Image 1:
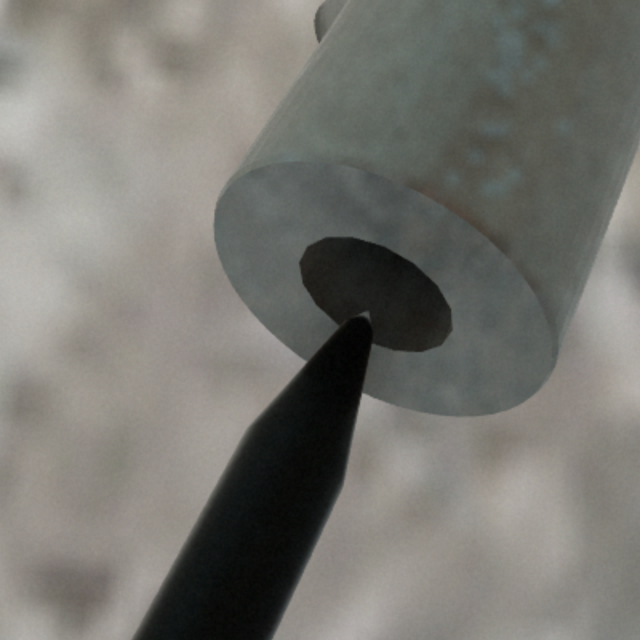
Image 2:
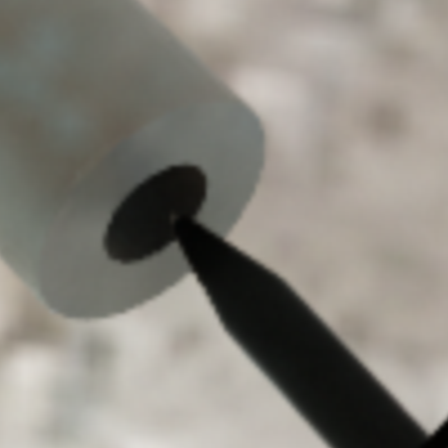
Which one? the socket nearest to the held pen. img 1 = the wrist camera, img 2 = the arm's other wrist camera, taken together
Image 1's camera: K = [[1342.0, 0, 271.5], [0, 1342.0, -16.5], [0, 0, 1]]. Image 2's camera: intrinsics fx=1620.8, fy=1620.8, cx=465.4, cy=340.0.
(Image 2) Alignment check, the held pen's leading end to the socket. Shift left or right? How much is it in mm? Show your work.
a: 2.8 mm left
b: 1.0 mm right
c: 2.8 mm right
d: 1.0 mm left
Leading end at (171, 213), socket at (156, 214)
Gap along the axis ≈ 0.4 mm
Pushed straight in, it lands at (168, 211)
Its miss has a component of 10.7 px right
Scale that way ≈ 10.33 px/mm
Offset = 10.7 / 10.33 = 1.0 mm
Final answer: d
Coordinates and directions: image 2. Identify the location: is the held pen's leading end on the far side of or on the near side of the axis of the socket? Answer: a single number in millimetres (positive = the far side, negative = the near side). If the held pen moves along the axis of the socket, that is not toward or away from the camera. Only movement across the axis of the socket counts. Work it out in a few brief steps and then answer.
Image 2: leading end at (171, 213), socket at (156, 214)
Image 1: leading end at (368, 310), socket at (374, 295)
Let g be the gap along the axis, d the offset away from image 2's camera, and s the offset to the right in image 2
s ≈ 1.0 mm
In image 2 it looks 0.9 mm out along the axis: 0.86 g + 0.5 d = 0.9
In image 1 it looks 0.1 mm across the axis (right is positive): -0.61 d + 0.79 s = 0.1
Solving: g = 0.4 mm, d = 1.1 mm
Final answer: 1.1
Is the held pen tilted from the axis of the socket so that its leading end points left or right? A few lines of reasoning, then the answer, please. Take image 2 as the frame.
Leading end at (171, 213)
20 mm back along its center line: (295, 349)
If it were straight, that would be at (303, 348)
The difference has a component of 6.7 px left
At about 10.79 px/mm, that's 6.7 / 10.79 = 0.6 mm
Its tail end leans asin(0.6 / 20) = 2° that way, so its leading end points right
Final answer: Right
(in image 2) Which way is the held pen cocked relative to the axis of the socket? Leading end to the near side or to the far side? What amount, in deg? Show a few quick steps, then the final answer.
Leading end at (171, 213)
20 mm back along its center line: (295, 349)
If it were straight, that would be at (303, 348)
The difference has a component of 4.6 px to the near side
At about 4.3 px/mm, that's 4.6 / 4.3 = 1.1 mm
Its tail end leans asin(1.1 / 20) = 3° that way, so its leading end points to the far side
Final answer: Far side, 3°
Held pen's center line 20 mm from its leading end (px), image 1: (253, 538)
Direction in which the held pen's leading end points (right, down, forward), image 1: [0.42, -0.56, 0.71]
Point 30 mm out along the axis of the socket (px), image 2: (360, 422)
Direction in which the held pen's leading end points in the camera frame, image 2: [-0.64, -0.66, 0.39]
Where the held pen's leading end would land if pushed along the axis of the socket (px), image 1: (370, 306)
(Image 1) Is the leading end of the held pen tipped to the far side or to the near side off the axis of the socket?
Far side
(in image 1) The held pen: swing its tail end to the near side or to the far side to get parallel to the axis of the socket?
Far side
